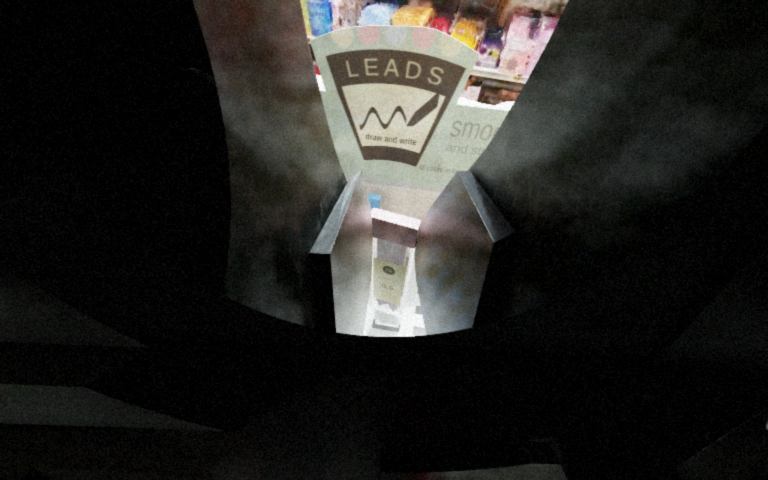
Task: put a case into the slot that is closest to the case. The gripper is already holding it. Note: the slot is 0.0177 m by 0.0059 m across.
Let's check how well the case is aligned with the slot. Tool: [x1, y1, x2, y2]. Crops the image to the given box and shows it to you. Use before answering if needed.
[360, 220, 500, 360]
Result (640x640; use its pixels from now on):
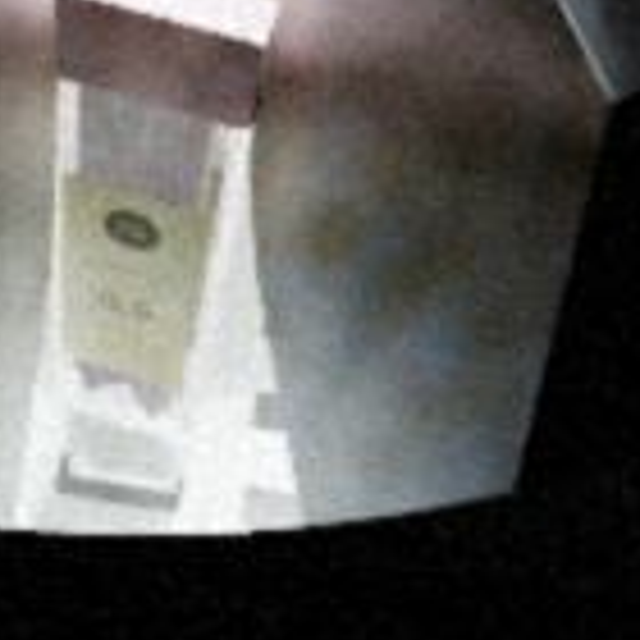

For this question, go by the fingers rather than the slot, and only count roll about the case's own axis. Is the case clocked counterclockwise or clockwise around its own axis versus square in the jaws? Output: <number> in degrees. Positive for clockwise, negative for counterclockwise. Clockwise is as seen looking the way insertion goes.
17

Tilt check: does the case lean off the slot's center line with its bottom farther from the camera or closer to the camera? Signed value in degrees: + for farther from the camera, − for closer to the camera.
-3

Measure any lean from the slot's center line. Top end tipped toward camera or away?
away

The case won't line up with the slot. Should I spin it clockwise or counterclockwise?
Spin it 9° counterclockwise.

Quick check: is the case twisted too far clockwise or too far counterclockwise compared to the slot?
clockwise

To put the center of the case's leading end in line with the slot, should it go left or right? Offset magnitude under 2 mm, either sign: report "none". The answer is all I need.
none

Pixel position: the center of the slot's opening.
(119, 482)

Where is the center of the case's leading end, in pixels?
(122, 407)

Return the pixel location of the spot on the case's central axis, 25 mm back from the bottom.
(131, 305)

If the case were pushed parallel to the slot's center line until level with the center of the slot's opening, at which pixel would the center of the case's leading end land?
(117, 481)

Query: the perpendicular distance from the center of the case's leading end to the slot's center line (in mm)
0.4
